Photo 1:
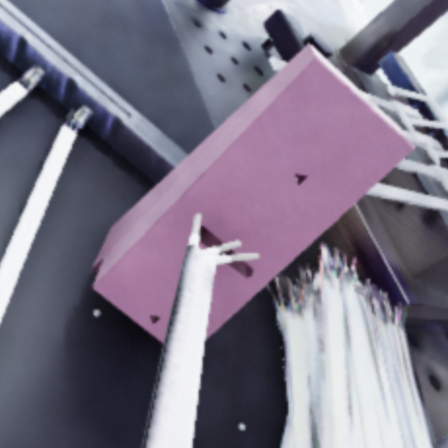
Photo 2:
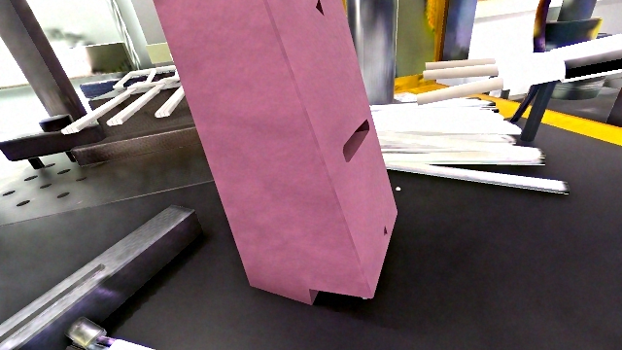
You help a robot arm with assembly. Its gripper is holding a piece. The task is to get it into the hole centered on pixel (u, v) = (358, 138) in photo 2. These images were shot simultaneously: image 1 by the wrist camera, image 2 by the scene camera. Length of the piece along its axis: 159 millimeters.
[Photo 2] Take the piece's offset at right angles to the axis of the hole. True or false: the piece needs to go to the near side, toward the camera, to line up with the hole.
False
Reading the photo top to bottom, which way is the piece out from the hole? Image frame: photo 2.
Toward the top
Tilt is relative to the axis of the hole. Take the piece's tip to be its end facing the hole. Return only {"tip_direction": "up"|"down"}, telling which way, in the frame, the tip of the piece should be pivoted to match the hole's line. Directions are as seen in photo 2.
{"tip_direction": "down"}
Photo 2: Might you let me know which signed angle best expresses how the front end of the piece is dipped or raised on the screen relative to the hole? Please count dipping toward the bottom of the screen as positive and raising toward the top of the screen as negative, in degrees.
-2°
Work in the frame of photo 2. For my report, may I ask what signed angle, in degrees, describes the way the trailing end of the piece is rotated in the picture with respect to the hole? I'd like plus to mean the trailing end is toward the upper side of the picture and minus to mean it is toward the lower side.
-2°
